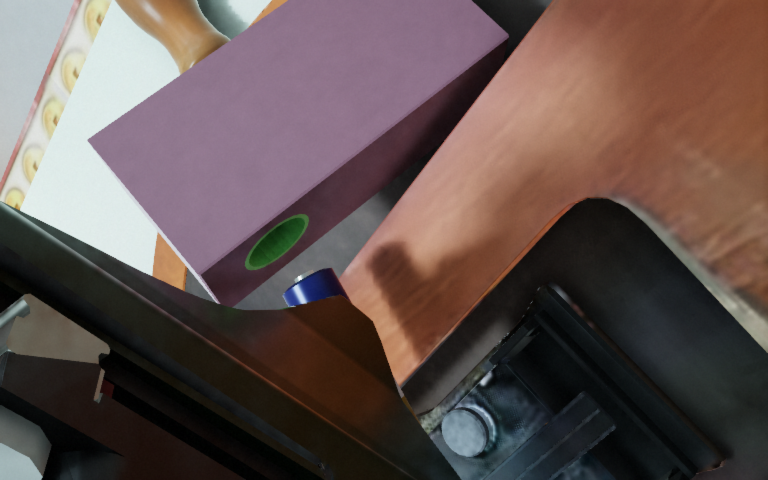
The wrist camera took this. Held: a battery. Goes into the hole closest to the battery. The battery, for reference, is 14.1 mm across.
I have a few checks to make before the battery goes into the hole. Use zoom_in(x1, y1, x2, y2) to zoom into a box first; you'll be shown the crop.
zoom_in(190, 160, 340, 310)
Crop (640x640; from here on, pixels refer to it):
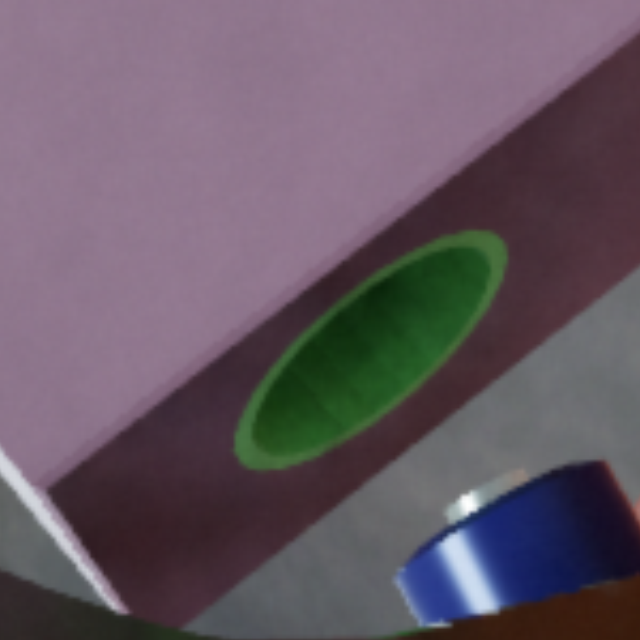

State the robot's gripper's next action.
Tilt the battery's back end 12° right and 11° closer to the camera, pivoting on its leading end. Move the battery 8.8 mm closer to the camera. Then push it straight in.
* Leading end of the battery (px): (484, 490)
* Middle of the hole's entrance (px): (373, 352)
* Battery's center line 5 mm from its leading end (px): (525, 564)
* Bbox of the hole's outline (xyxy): [251, 246, 490, 455]
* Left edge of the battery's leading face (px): (395, 540)
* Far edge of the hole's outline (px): (405, 389)
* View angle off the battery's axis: 84°
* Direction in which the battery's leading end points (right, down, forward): [-0.50, -0.86, 0.09]
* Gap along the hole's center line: 7.9 mm
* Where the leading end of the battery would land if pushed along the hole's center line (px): (400, 395)
